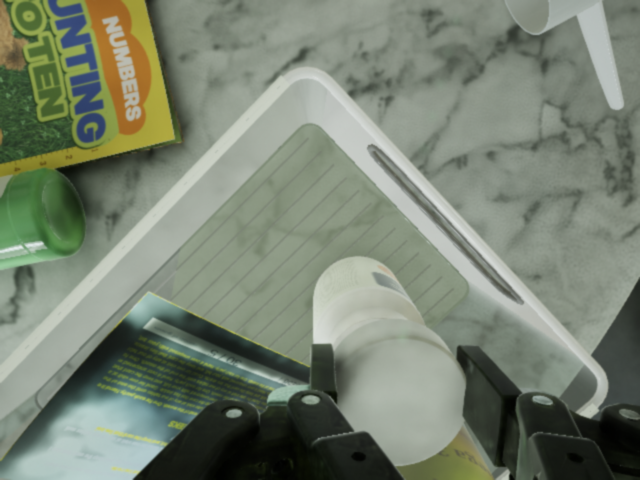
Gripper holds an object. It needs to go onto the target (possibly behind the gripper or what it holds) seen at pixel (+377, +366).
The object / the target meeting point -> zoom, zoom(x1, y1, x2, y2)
zoom(260, 210, 510, 460)
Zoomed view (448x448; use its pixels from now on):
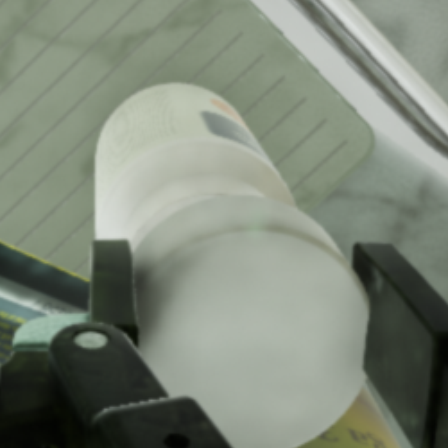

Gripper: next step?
Move the object 2.8 mm left and 3.6 mm farther from the camera. Then slide it straight on.
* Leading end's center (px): (233, 305)
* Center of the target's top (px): (211, 280)
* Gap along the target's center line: 20.7 mm
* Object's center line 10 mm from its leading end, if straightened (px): (242, 330)
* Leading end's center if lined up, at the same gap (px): (225, 325)
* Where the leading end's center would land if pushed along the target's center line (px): (218, 262)
